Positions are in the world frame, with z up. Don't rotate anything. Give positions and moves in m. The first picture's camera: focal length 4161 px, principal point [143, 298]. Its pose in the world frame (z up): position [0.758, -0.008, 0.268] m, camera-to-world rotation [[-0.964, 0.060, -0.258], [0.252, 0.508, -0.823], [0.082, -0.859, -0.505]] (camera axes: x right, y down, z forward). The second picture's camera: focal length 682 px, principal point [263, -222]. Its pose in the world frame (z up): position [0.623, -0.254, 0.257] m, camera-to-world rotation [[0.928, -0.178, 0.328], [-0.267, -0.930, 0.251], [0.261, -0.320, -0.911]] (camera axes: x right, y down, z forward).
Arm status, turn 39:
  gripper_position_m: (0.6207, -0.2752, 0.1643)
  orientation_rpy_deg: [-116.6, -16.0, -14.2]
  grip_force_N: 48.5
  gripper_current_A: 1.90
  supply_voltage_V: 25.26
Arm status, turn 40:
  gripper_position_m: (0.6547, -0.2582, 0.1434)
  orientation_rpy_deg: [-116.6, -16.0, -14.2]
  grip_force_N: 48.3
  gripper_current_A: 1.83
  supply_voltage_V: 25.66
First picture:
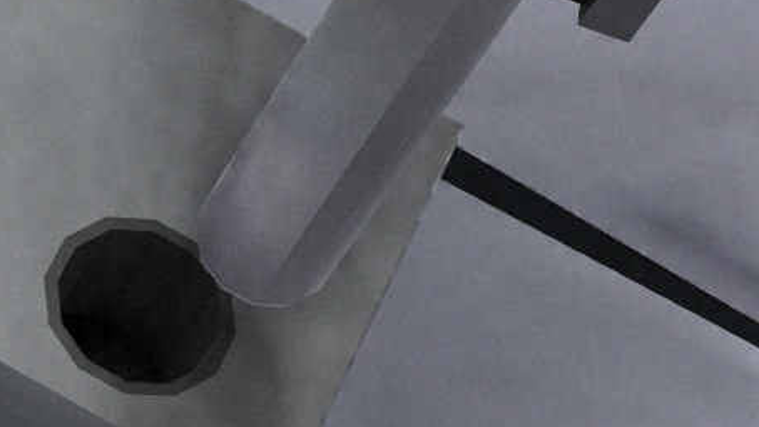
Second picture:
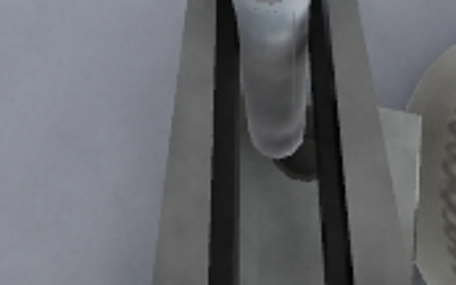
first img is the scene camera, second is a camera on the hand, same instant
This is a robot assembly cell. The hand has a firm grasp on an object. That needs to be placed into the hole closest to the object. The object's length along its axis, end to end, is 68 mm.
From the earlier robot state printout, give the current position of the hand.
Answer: (0.6547, -0.2582, 0.1434)
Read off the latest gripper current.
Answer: 1.83 A
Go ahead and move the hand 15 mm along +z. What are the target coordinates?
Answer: (0.6547, -0.2582, 0.1584)
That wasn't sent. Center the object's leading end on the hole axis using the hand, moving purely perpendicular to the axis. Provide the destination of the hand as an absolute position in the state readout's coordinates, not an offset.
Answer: (0.6614, -0.2583, 0.1442)
